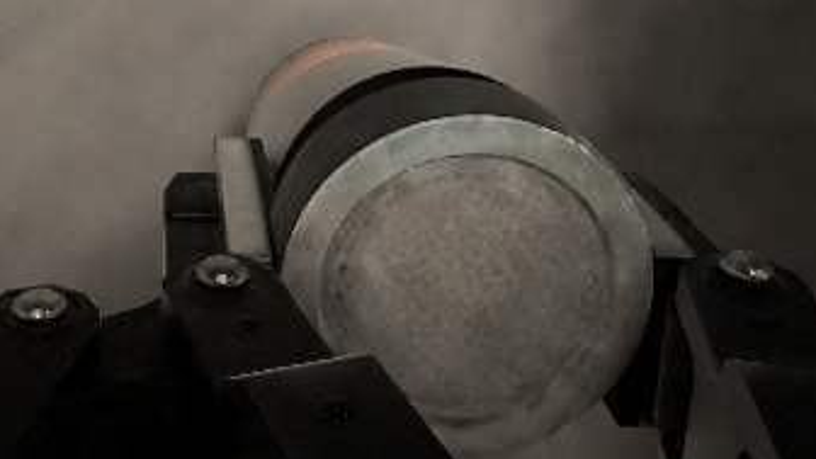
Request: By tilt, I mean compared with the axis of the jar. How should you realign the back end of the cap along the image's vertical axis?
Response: Tilt it up

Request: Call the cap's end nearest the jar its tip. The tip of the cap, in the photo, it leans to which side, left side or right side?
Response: left

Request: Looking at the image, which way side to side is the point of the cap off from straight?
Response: Left
